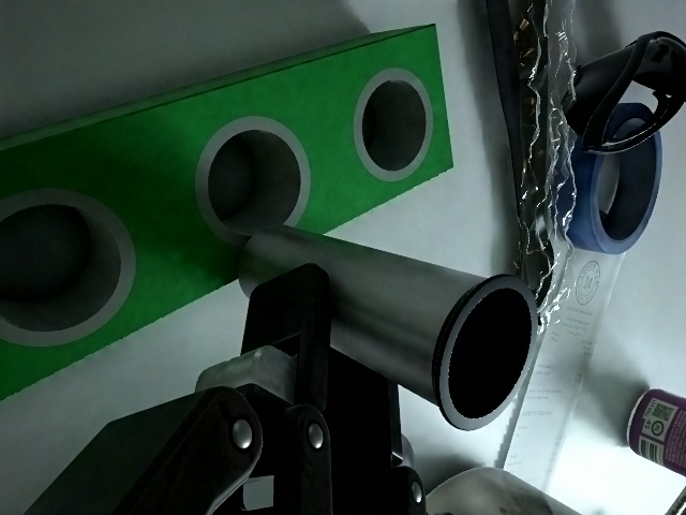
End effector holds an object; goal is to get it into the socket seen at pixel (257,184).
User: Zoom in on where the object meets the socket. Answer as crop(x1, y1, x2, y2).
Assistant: crop(130, 100, 530, 500)
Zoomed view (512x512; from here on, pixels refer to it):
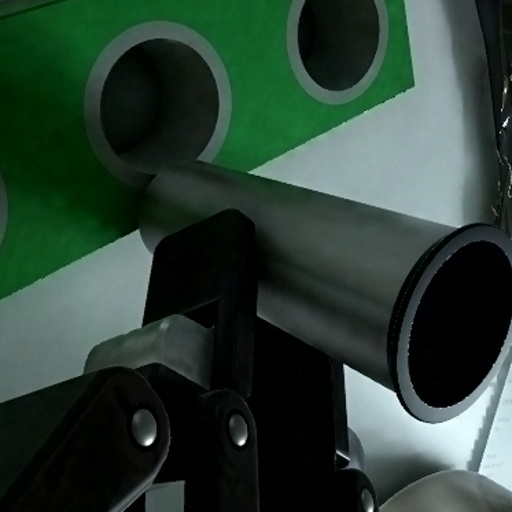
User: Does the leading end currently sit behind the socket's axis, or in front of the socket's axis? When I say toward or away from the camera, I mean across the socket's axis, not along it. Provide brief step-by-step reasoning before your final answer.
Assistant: Leading end at (185, 212), socket at (163, 107)
Gap along the axis ≈ 1.5 mm
Pushed straight in, it lands at (182, 211)
Its miss has a component of 48.6 px away from the viewer
Scale that way ≈ 3.54 px/mm
Offset = 48.6 / 3.54 = 13.7 mm
So: behind
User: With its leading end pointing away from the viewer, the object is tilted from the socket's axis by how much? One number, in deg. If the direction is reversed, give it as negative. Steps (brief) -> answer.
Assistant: If it were straight, the object would be seen about 35° from end-on
It's seen about 35° from end-on
Its back end leans 35 - 35 = 0°
So: 0
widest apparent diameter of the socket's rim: 136 px
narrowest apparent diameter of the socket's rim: 118 px
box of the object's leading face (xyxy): [137, 159, 229, 264]
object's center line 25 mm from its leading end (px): (246, 237)
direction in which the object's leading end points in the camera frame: [-0.63, -0.20, 0.75]
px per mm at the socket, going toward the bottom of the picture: 4.3
